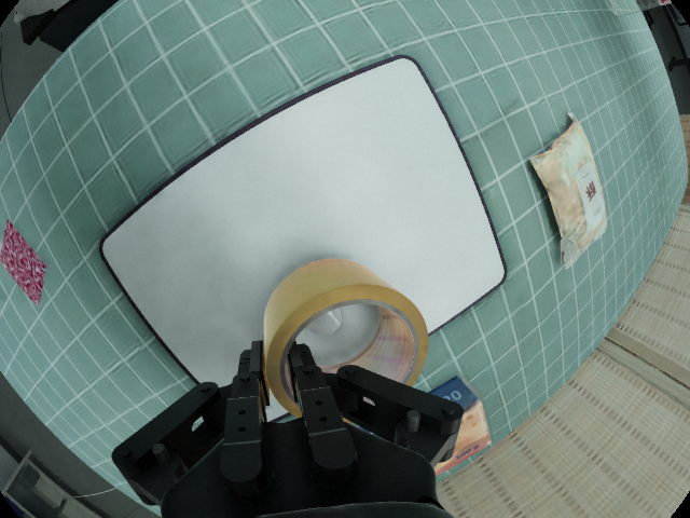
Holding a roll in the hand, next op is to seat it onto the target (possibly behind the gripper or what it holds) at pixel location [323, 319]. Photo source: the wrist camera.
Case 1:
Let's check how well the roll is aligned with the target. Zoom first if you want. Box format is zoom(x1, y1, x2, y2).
zoom(210, 170, 420, 380)
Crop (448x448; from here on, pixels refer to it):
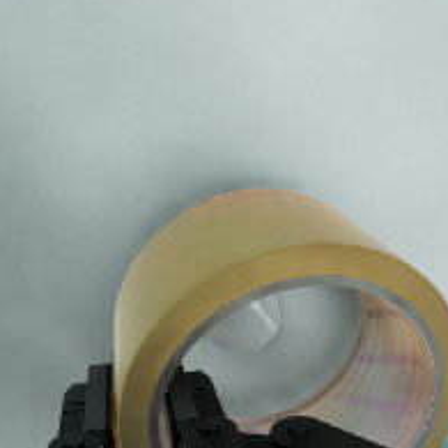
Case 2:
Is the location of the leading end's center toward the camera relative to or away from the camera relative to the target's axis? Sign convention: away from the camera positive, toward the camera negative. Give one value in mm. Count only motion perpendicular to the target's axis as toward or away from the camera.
0
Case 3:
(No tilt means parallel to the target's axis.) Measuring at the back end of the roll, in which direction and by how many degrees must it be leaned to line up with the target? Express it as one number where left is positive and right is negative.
+5°
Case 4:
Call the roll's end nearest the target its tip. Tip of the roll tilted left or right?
Left
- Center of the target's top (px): [242, 319]
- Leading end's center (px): [256, 325]
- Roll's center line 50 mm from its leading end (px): [298, 406]
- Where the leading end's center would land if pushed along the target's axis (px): [253, 315]
